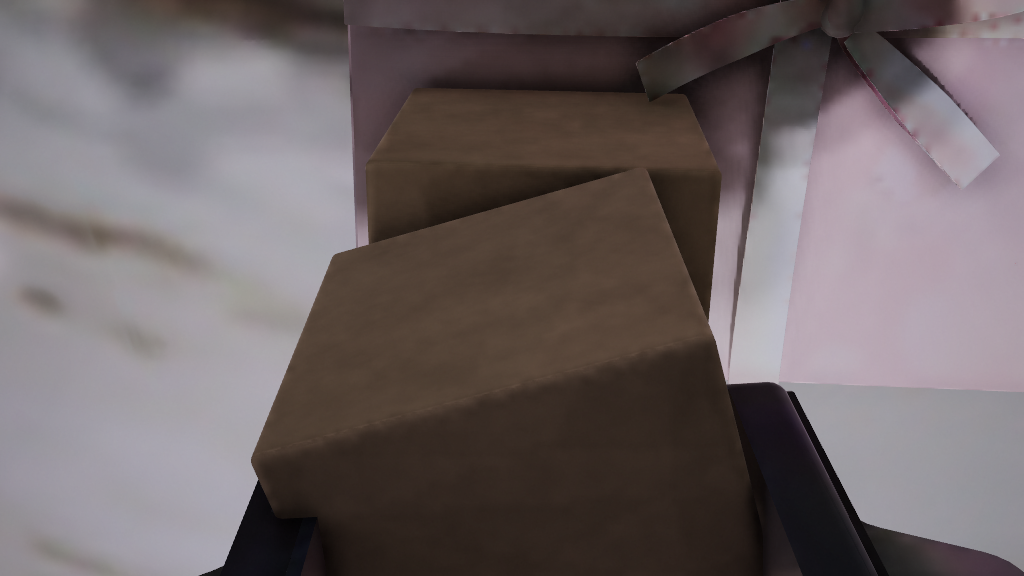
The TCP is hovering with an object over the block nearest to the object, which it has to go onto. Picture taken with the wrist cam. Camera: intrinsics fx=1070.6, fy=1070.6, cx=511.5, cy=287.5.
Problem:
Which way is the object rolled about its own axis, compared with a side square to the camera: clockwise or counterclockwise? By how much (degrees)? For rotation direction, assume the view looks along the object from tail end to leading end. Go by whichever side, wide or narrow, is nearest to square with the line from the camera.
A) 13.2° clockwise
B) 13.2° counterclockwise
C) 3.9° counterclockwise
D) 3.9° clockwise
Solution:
B
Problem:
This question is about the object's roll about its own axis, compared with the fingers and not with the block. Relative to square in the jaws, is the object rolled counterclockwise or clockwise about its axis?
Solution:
counterclockwise
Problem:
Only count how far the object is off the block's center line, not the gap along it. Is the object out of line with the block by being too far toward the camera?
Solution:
Yes
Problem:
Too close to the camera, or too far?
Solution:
Too close.
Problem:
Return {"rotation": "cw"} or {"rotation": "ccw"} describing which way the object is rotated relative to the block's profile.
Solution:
{"rotation": "ccw"}
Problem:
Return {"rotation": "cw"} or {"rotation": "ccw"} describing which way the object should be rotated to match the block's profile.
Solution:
{"rotation": "cw"}
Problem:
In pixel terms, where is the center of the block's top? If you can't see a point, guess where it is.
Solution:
(538, 342)
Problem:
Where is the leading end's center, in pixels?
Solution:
(538, 372)
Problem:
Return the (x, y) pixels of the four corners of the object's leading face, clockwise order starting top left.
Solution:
(330, 253), (645, 163), (727, 481), (447, 550)
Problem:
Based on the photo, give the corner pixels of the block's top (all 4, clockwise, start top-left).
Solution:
(362, 160), (725, 169), (694, 504), (376, 491)
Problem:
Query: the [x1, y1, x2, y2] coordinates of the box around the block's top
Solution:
[362, 160, 725, 504]
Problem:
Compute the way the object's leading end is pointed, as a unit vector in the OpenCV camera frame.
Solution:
[0.00, -0.40, 0.92]
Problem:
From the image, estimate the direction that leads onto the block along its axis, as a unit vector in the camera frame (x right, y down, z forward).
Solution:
[0.05, -0.38, 0.92]
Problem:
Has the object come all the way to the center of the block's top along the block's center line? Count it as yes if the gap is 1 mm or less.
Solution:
no
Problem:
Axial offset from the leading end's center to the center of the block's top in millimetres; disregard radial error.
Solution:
11 mm
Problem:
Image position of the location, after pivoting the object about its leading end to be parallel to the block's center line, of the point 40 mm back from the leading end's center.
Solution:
(527, 555)
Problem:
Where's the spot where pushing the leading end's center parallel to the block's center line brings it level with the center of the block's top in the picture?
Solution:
(540, 337)
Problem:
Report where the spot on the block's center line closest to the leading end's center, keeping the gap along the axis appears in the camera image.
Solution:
(535, 377)
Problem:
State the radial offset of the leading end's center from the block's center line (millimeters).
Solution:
1 mm
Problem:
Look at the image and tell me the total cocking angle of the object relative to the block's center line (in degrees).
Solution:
3.2°
